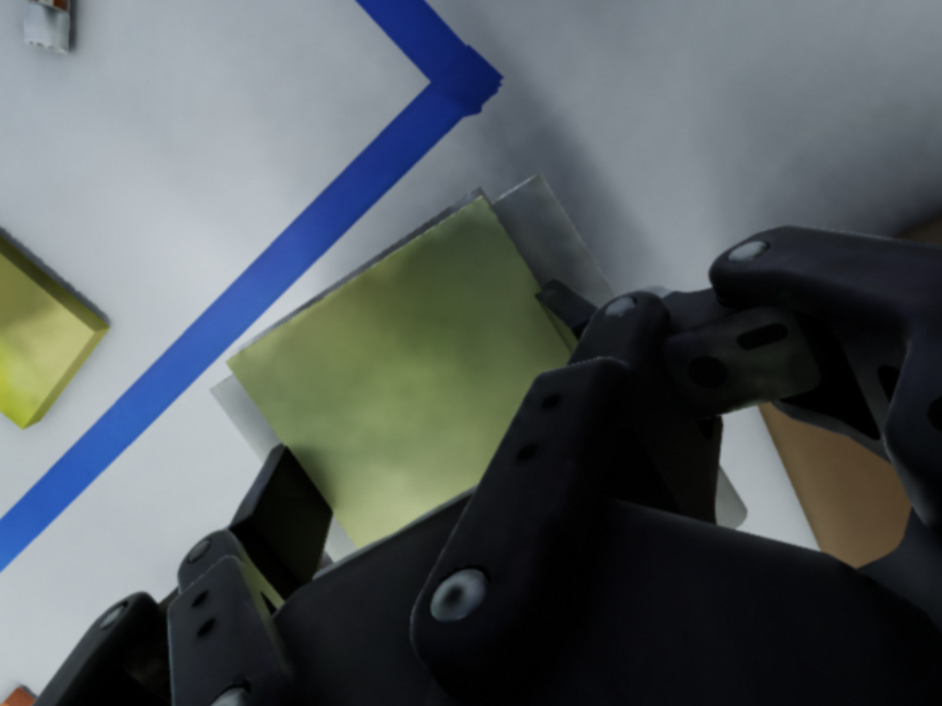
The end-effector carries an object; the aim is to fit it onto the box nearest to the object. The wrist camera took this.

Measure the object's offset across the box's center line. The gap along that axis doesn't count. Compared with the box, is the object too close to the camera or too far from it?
Too close

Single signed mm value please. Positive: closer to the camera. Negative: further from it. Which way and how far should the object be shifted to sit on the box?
-17.8

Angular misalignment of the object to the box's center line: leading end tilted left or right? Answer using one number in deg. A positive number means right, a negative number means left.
0

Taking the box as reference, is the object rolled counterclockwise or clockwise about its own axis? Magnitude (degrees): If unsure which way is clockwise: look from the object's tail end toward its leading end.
clockwise, 1 degree

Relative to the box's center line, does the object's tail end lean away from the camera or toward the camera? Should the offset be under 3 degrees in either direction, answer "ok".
ok

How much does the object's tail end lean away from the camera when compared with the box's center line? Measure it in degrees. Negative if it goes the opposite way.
0
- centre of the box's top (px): [465, 452]
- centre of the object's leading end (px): [433, 396]
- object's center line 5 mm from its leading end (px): [432, 402]
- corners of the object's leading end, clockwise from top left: [239, 351], [484, 193], [634, 443], [389, 570]
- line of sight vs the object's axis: 19 degrees
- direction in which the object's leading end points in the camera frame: [0.09, -0.19, 0.98]
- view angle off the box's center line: 24 degrees
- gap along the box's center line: 4.9 mm
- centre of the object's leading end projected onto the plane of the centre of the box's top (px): [434, 390]
